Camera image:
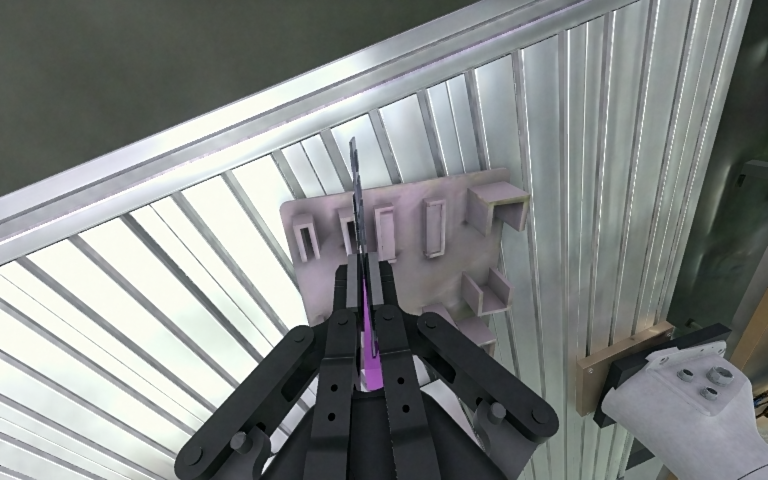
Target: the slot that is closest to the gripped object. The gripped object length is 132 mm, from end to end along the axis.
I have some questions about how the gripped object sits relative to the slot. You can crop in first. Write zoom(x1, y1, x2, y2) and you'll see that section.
zoom(220, 190, 460, 430)
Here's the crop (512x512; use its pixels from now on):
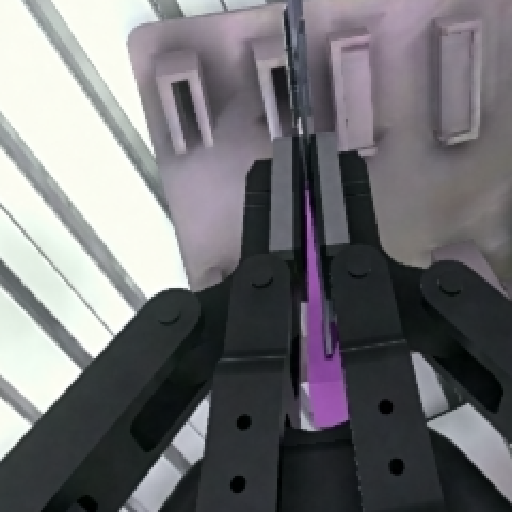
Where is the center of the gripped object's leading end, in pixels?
(329, 319)
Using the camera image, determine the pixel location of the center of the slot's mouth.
(329, 320)
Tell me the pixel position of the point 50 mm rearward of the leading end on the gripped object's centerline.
(315, 188)
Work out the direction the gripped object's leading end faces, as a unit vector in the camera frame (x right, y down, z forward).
[0.07, 0.91, 0.42]
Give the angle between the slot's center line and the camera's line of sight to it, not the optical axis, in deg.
42°
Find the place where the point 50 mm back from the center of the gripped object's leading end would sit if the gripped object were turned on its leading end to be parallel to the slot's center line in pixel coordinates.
(314, 196)
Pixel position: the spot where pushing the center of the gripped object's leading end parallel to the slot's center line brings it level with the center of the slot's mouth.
(330, 335)
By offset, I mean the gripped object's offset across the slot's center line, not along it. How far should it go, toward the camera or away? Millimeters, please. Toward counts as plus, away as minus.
-6 mm
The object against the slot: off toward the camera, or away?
toward the camera
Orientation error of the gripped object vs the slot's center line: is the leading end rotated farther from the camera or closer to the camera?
closer
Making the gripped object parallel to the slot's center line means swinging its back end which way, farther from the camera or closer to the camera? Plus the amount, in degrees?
closer, 5°
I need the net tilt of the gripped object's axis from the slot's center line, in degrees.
5°
